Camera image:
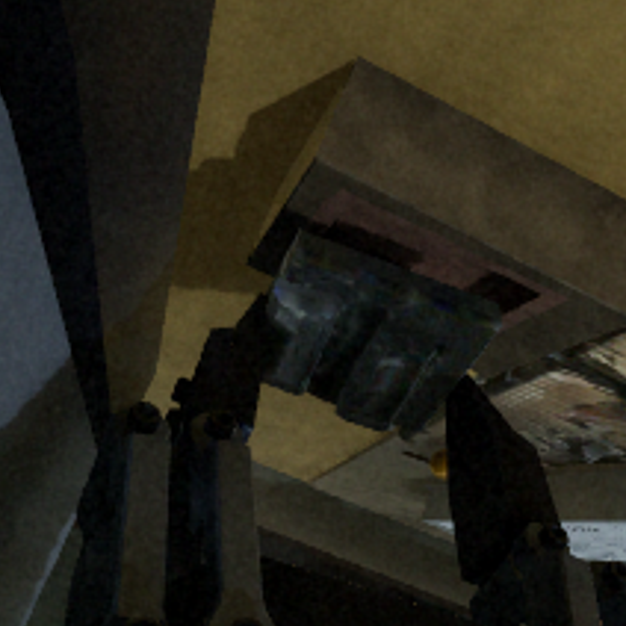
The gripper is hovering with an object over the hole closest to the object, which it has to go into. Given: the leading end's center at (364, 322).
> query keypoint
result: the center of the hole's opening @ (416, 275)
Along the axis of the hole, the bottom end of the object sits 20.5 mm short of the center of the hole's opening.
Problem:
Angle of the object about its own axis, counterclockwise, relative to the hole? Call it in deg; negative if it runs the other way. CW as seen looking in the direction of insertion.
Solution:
1

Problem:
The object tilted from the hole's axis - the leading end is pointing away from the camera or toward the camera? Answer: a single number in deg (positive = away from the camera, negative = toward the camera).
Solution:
30

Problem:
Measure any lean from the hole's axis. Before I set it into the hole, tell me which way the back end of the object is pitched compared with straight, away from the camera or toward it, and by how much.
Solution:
Toward the camera by 30°

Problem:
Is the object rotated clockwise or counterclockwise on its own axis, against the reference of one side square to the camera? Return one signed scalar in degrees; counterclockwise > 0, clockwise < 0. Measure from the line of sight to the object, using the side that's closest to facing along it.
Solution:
-22
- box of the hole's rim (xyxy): [309, 207, 536, 333]

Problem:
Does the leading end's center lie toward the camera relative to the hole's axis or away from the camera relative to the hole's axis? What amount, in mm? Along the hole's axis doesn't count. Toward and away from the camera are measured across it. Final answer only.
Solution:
6.3 mm toward

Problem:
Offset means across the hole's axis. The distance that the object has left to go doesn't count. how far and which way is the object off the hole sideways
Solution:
8.7 mm left

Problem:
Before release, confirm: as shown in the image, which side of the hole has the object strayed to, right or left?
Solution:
Left
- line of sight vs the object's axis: 40 degrees
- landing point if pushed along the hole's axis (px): (389, 255)
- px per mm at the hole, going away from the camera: 1.6

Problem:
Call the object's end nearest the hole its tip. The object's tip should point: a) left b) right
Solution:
b

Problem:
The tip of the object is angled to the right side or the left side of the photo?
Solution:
It is angled to the left side.
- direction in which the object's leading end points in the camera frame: [0.05, -0.63, 0.78]
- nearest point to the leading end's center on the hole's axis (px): (392, 342)
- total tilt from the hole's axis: 32 degrees
